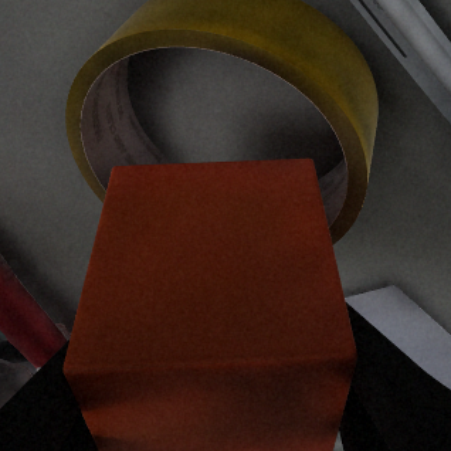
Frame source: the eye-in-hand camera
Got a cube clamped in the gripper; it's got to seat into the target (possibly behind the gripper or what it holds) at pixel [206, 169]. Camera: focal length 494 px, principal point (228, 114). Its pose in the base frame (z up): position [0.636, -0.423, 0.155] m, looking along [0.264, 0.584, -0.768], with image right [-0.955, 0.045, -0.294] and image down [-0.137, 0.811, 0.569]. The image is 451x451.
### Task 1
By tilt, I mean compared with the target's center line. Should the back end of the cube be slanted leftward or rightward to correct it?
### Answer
It should be slanted leftward.

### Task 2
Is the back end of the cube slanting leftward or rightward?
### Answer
It slants rightward.

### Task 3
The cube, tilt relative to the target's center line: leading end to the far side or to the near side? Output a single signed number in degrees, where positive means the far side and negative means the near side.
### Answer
6.3

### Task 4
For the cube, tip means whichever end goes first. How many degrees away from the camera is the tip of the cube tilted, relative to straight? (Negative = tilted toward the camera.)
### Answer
6.3°

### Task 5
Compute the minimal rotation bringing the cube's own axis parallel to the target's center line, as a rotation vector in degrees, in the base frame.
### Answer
[1, 19, 0]

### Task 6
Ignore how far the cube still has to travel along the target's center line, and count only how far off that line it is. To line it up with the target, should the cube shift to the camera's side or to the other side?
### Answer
the camera's side

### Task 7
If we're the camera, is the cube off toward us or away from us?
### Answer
away from us

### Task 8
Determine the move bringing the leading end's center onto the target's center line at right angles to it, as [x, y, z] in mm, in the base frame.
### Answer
[5.9, -10.5, 0.0]

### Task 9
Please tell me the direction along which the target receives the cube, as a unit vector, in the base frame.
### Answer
[0.00, 0.00, -1.00]

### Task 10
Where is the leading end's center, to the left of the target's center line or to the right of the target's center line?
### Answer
Right

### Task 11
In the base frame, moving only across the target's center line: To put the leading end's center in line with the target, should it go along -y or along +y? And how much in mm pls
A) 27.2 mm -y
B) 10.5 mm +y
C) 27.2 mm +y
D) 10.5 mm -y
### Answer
D

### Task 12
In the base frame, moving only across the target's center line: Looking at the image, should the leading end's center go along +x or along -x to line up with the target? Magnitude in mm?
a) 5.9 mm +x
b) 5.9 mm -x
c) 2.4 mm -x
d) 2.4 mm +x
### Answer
a
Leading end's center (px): (216, 229)
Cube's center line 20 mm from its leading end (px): (217, 295)
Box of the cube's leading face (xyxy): [112, 155, 313, 288]
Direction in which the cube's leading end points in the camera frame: [-0.04, -0.59, 0.80]
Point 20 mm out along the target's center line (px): (180, 222)
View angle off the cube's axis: 49.6°
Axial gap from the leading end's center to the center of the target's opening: 11.4 mm
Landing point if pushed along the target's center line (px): (228, 199)
